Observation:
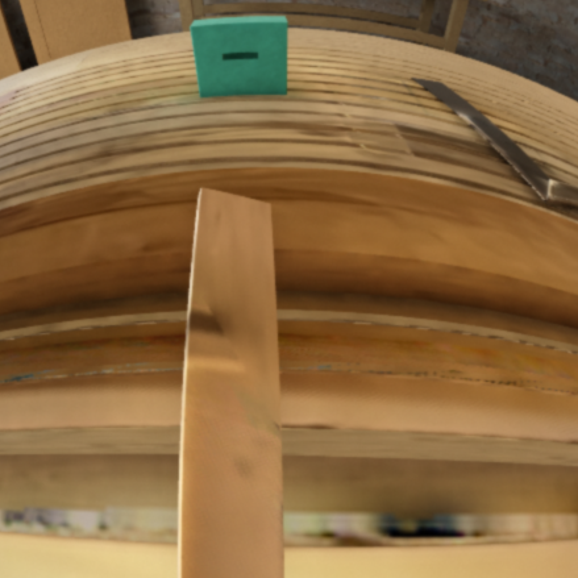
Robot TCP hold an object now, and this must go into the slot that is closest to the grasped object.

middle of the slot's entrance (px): (240, 55)
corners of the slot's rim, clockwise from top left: (222, 53), (258, 52), (258, 58), (222, 60)
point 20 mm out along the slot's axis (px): (239, 61)
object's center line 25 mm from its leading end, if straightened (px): (233, 235)
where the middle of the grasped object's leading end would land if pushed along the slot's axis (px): (243, 47)
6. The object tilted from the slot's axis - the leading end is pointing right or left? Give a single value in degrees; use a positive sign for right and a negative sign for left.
-1
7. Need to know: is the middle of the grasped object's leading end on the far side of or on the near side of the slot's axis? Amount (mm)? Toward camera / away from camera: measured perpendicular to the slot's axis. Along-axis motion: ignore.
near side, 10 mm
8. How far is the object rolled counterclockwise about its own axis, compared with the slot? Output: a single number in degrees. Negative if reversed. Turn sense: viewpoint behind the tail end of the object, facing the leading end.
-20
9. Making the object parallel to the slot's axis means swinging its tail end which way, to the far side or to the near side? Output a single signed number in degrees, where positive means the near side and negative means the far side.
3
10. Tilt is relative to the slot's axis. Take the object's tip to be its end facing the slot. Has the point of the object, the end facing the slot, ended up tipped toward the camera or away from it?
Toward the camera
